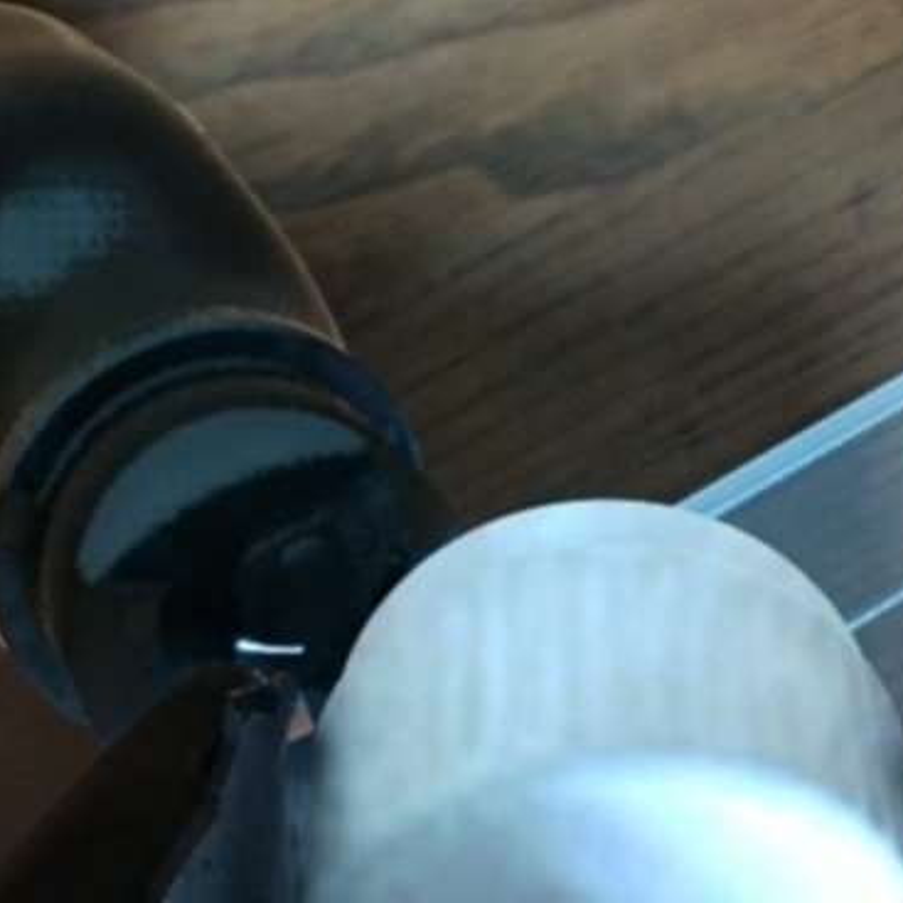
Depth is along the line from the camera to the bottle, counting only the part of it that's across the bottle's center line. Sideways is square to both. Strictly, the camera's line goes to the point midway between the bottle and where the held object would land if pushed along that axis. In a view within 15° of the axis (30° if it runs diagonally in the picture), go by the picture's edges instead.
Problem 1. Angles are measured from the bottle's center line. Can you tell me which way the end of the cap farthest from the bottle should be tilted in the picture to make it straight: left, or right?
Right

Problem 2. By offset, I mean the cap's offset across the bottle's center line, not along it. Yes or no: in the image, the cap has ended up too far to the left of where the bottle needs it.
No

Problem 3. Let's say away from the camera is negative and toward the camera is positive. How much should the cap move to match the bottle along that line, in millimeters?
+9 mm

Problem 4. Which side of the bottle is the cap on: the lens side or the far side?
the far side
